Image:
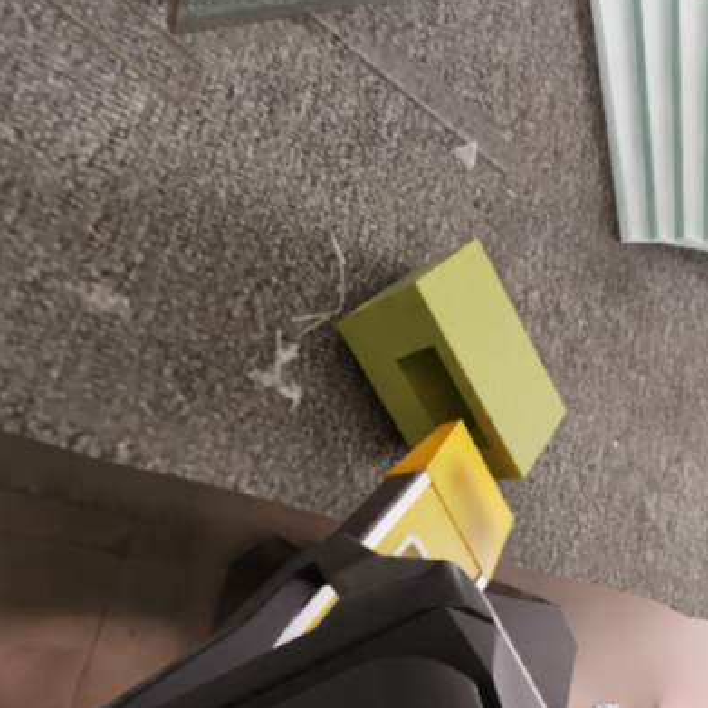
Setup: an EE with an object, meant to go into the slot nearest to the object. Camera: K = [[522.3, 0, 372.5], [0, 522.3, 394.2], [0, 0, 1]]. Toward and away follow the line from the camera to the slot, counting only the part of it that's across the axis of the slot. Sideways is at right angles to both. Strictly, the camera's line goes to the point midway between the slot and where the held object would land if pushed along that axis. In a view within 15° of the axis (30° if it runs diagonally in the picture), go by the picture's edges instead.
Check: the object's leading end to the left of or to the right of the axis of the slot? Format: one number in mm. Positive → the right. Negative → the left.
23
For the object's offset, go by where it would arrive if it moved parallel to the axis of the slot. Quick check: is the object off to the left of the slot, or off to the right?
It's off to the right.
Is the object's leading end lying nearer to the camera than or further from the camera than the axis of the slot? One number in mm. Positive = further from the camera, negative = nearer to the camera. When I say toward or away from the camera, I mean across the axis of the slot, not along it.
5
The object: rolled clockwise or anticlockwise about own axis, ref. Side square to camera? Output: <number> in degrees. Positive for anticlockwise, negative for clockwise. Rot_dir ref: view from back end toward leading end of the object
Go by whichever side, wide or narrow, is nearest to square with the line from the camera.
-34
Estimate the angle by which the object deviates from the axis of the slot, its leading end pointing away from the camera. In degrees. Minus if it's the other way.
4
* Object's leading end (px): (478, 471)
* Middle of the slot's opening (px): (442, 403)
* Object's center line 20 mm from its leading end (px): (451, 507)
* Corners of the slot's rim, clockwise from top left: (395, 359), (433, 345), (491, 448), (450, 454)
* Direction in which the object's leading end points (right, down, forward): [0.56, -0.45, 0.69]
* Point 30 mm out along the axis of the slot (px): (395, 454)
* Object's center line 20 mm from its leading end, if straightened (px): (449, 510)
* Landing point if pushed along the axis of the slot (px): (490, 454)
